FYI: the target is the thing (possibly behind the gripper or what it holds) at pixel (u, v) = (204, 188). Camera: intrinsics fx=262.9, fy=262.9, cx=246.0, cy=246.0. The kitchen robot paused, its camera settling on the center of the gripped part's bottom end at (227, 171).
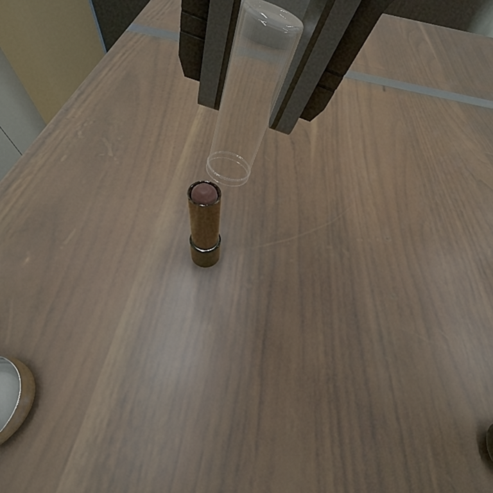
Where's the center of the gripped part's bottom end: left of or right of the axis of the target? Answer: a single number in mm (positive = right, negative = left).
9.6
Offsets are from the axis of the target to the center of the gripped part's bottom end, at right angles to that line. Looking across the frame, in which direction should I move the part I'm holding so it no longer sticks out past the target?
To the left.
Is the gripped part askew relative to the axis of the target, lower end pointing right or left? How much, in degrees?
left, 10°
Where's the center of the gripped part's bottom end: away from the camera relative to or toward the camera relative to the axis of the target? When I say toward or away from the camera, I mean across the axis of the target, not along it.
away
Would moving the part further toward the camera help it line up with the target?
Yes
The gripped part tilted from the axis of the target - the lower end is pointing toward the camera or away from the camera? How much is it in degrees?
toward, 7°
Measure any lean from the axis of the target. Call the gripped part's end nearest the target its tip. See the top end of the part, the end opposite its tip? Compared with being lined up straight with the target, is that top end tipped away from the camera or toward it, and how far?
Away from the camera, 7 degrees.
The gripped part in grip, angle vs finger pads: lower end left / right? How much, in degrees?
right, 1°
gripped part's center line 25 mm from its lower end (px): (244, 113)
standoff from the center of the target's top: 8.1 mm
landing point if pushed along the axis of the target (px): (226, 185)
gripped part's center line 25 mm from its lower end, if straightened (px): (232, 116)
